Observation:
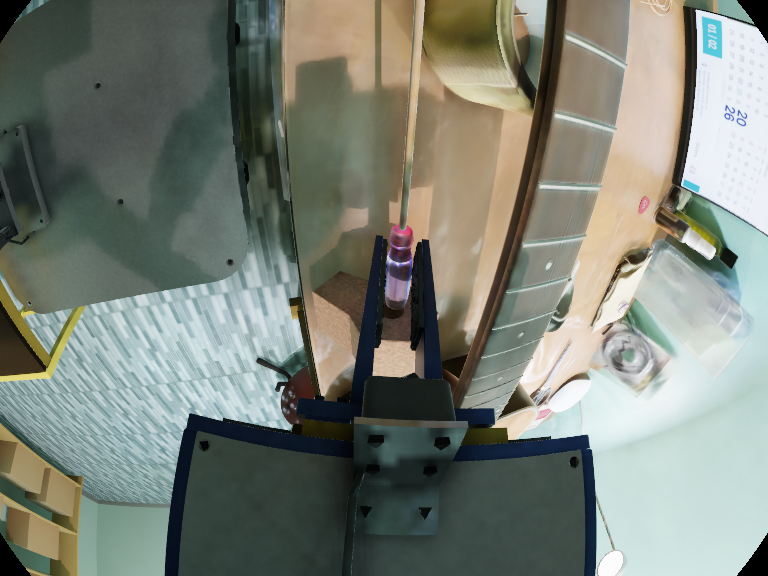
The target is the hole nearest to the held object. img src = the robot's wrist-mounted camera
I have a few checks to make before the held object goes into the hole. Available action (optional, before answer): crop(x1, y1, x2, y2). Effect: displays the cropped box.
crop(320, 240, 470, 390)
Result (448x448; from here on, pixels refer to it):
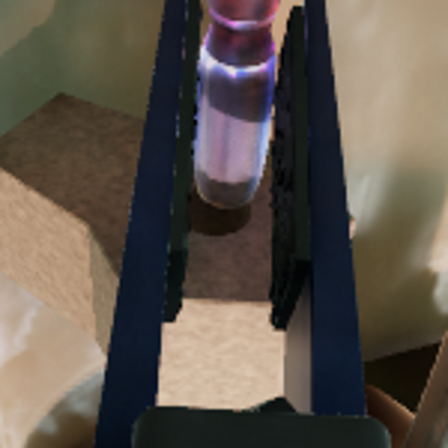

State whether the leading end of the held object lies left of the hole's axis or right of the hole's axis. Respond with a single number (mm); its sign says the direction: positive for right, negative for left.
+2.2

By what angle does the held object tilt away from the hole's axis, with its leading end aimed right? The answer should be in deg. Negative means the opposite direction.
-1.3

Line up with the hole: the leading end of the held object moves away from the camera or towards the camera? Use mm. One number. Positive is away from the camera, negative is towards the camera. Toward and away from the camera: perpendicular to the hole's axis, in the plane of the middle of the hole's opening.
-5.6

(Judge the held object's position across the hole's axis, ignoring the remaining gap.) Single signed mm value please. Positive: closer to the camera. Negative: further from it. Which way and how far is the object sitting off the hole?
-5.6

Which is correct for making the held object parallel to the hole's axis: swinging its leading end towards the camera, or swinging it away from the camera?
Towards

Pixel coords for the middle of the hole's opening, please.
[214, 210]

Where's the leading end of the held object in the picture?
[226, 190]

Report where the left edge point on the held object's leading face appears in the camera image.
[196, 188]

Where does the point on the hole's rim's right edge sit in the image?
[252, 212]

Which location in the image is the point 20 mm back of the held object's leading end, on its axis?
[232, 122]

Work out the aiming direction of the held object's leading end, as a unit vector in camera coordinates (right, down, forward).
[-0.03, 0.70, 0.71]

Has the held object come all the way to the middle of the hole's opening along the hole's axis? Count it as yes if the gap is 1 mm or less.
Yes

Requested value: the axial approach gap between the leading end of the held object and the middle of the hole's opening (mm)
0.7

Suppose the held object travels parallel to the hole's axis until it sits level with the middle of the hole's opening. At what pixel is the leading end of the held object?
[226, 192]

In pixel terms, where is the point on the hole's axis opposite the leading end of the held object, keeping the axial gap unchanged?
[214, 207]
